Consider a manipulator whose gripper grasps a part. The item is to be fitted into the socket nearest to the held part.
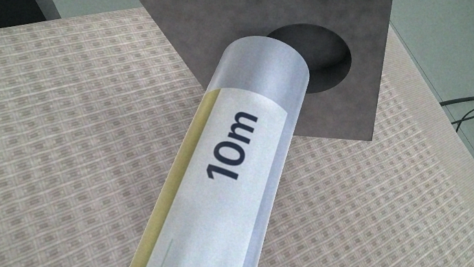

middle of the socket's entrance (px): (300, 64)
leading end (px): (264, 71)
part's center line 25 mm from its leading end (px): (246, 120)
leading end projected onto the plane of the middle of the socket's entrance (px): (268, 57)
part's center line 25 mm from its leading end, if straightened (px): (247, 120)

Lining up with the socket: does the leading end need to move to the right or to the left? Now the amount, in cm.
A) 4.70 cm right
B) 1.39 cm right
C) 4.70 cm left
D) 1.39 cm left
B

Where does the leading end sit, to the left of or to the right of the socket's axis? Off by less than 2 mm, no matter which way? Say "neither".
left

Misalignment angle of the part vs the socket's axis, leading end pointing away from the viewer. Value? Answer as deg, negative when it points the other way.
0
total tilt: 1°
